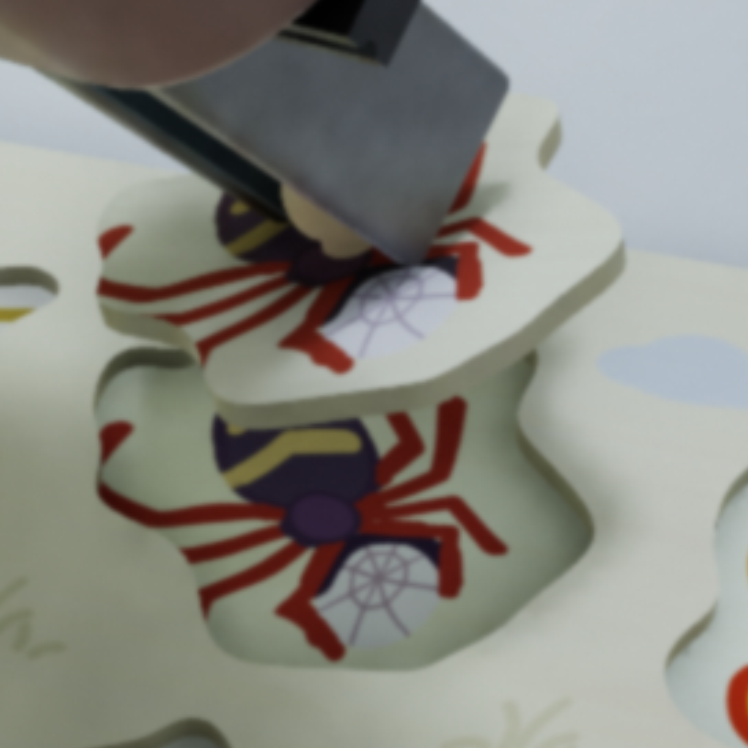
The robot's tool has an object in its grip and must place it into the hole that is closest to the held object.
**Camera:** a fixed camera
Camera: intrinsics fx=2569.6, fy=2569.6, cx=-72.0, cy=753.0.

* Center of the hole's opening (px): [333, 464]
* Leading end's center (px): [344, 258]
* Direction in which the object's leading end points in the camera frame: [0.29, 0.72, 0.63]
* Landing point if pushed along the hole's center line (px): [342, 436]
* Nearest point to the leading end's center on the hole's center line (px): [335, 287]
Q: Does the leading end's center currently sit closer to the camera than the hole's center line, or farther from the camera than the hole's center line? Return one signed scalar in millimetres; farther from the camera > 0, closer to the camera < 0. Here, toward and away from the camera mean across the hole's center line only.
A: 4.7
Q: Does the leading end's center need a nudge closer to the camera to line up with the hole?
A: Yes
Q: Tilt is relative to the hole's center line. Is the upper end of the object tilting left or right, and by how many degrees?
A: Left, 12 degrees
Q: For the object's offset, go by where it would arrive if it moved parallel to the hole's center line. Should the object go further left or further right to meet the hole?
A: left
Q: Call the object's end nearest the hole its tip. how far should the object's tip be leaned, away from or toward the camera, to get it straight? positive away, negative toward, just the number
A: +11°
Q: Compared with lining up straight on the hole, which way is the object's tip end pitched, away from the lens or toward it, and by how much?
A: Toward the lens, 11°
